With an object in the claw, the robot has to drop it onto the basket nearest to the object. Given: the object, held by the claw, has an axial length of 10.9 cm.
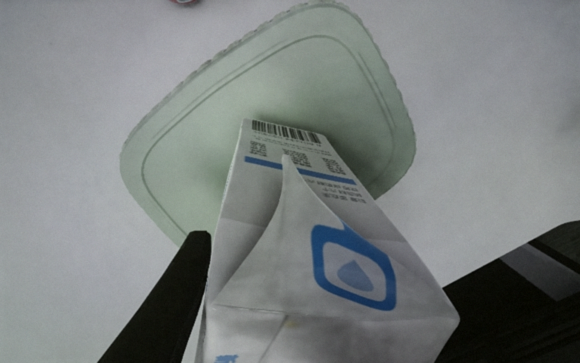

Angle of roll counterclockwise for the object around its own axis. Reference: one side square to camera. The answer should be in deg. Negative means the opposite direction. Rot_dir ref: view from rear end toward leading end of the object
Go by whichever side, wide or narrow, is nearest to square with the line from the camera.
-15

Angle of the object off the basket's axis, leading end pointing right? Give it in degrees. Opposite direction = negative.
-7

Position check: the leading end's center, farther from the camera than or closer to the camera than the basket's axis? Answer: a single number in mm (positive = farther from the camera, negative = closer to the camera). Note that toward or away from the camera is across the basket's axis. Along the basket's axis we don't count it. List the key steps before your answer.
Leading end at [270, 177], basket at [266, 163]
Gap along the axis ≈ 15.6 mm
Pushed straight on, it lands at [271, 170]
Its miss has a component of 4.6 px farther from the camera
Scale that way ≈ 1.51 px/mm
Offset = 4.6 / 1.51 = 3.0 mm
Answer: 3.0

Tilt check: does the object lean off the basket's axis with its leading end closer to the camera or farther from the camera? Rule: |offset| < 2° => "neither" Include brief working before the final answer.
Leading end at [270, 177]
50 mm back along its center line: [272, 232]
If it were straight, that would be at [261, 217]
The difference has a component of 13.2 px farther from the camera
At about 2.28 px/mm, that's 13.2 / 2.28 = 5.8 mm
Its rear end leans asin(5.8 / 50) = 7° that way, so its leading end points closer to the camera
Answer: Closer
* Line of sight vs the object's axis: 26°
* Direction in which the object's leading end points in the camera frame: [-0.09, -0.45, 0.89]
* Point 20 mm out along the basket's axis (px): [263, 172]
